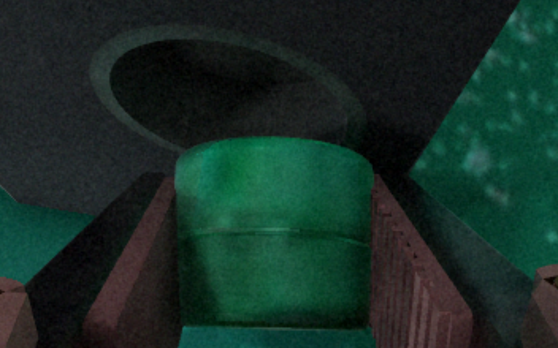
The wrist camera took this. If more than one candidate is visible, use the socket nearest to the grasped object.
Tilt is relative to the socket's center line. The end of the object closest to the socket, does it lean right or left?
It leans left.

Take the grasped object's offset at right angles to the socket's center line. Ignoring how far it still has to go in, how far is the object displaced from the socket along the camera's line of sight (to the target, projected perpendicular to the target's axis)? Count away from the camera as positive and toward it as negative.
+1.1 mm

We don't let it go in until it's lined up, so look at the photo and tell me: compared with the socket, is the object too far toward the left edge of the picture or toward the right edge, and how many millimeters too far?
Toward the right edge, 8.3 mm

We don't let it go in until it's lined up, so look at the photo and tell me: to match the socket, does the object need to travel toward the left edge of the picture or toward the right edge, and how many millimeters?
Toward the left edge, 8.3 mm

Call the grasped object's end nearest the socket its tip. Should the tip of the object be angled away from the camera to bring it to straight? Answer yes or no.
yes

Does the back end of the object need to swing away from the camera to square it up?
No
